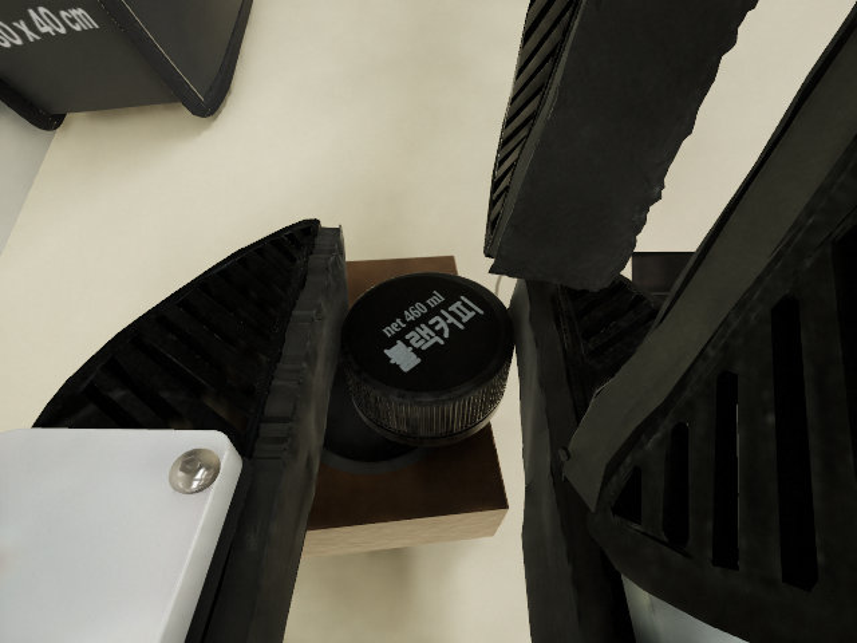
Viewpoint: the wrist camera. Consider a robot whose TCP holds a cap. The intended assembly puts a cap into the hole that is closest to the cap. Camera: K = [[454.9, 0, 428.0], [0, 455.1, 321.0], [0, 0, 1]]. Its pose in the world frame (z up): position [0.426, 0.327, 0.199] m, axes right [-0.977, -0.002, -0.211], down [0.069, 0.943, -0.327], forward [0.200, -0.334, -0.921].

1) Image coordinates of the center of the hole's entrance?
[377, 388]
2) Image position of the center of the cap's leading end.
[428, 377]
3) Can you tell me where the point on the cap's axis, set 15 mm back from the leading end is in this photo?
[428, 339]
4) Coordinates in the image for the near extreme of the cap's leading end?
[432, 448]
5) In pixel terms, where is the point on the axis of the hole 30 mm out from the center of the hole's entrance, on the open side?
[369, 318]
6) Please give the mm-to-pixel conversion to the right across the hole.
3.7
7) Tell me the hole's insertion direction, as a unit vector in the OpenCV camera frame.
[-0.03, 0.62, 0.78]
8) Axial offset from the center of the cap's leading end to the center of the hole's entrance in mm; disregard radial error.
7 mm
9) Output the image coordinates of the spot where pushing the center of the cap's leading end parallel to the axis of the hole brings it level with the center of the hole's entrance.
[427, 391]
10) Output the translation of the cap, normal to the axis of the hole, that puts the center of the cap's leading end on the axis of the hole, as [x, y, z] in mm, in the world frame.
[13.1, -0.7, 3.1]
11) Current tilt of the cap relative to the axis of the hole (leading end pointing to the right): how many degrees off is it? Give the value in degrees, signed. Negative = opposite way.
1
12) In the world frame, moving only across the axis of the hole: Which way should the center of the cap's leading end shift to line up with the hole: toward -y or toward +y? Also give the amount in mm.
-y, 1 mm
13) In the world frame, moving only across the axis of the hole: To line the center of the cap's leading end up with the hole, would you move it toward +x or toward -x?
+x
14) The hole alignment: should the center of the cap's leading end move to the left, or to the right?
left
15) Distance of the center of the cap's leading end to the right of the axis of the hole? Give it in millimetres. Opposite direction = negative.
13
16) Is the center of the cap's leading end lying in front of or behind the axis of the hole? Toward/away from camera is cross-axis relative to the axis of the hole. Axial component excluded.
in front
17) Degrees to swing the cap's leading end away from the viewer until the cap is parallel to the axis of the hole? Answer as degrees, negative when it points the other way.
4
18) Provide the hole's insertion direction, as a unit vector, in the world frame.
[0.23, 0.33, -0.92]
